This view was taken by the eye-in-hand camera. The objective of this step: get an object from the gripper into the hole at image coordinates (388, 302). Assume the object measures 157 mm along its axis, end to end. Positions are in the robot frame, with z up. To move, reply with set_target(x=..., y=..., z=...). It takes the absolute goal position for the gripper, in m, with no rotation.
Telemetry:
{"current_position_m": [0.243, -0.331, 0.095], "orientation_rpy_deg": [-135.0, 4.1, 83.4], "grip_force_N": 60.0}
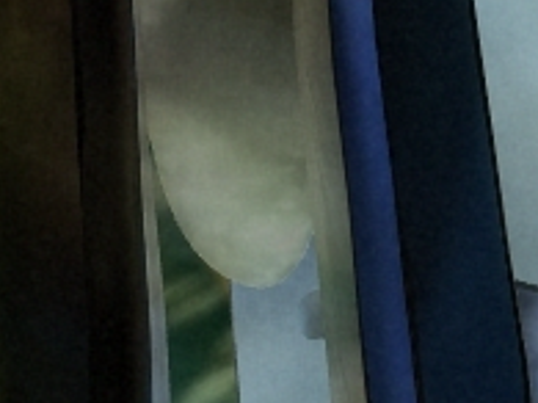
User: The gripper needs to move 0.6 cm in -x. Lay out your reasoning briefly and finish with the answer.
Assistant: Now at [0.243, -0.331, 0.095]
Move by [-0.006, 0.000, 0.000]
x: 0.243 - 0.006 = 0.237
y: -0.331 + 0.000 = -0.331
z: 0.095 + 0.000 = 0.095
So: set_target(x=0.237, y=-0.331, z=0.095)
